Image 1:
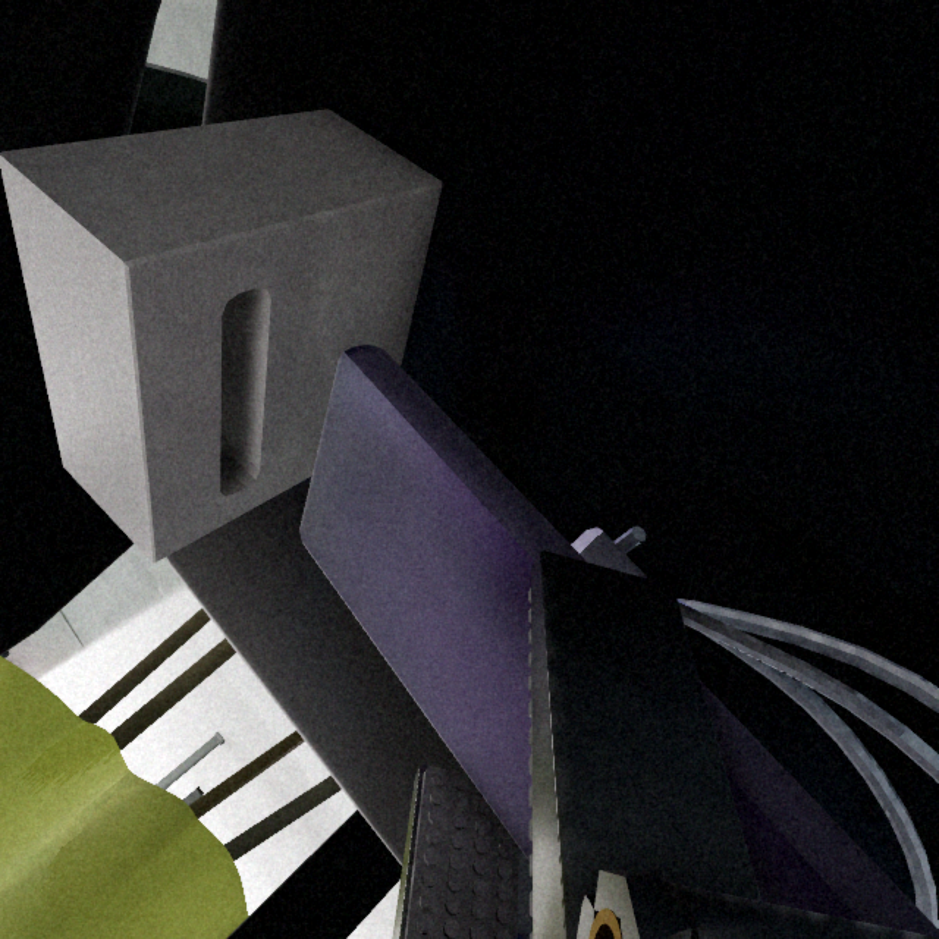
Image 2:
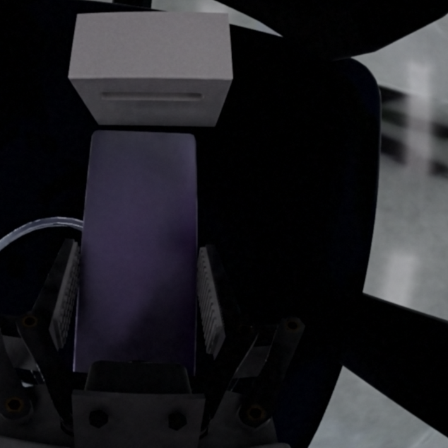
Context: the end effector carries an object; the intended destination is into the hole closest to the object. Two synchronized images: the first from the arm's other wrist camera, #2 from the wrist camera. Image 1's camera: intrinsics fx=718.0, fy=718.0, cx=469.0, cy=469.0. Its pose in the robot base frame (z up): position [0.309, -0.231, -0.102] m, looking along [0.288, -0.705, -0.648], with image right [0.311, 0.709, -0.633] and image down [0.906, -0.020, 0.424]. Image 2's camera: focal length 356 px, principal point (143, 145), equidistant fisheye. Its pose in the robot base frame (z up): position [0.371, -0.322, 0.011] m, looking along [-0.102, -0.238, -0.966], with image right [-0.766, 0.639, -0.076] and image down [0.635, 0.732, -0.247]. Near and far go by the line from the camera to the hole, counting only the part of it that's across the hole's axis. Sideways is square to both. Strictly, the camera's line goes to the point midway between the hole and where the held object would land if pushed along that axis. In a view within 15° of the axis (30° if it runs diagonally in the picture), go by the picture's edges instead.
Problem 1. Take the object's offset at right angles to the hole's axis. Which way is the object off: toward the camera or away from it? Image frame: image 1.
Away from the camera, 9 mm.
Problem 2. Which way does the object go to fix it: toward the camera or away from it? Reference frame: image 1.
Toward the camera, 9 mm.
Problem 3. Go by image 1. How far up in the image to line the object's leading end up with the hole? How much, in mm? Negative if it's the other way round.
-7
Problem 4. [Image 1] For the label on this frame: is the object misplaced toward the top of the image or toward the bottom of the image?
Top
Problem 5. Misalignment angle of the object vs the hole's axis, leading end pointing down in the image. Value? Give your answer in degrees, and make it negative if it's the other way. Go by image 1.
-8
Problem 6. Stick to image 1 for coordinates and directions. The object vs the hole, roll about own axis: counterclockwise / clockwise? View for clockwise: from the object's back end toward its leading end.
Clockwise
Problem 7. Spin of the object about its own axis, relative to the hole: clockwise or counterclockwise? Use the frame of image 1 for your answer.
Clockwise
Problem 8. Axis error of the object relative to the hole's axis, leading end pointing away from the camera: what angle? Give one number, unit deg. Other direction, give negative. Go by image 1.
+7
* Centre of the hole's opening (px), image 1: (243, 403)
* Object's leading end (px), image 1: (331, 444)
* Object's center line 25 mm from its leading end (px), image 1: (387, 514)
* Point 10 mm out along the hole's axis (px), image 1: (270, 427)
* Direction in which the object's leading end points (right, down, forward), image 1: [-0.60, -0.65, 0.46]
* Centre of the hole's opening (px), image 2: (150, 96)
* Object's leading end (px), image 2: (144, 133)
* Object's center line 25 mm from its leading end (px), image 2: (142, 171)
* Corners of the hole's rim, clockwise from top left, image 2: (96, 92), (204, 93), (202, 101), (100, 99)
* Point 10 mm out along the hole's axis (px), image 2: (149, 112)
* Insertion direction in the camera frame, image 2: [0.04, -0.97, 0.24]
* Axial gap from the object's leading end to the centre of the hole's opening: 20 mm
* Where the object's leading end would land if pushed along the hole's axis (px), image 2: (145, 102)
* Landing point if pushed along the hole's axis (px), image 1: (278, 398)
